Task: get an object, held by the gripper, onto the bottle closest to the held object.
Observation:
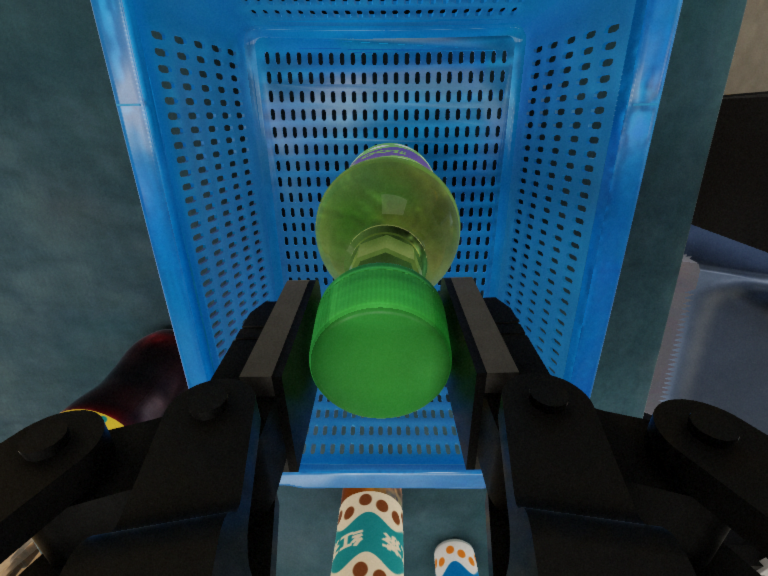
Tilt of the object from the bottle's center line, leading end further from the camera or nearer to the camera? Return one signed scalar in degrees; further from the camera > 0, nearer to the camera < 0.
-4.0
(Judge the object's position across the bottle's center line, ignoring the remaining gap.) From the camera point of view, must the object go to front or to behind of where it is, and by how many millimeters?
To behind, 4.6 mm
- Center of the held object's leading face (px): [381, 320]
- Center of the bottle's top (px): [384, 285]
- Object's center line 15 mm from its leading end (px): [380, 358]
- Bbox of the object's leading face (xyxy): [317, 262, 444, 370]
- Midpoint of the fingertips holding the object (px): [380, 326]
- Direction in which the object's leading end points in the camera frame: [0.00, -0.46, 0.89]
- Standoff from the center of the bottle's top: 32.1 mm
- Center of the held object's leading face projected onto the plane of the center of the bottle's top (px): [384, 272]
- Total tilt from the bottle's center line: 4.2°
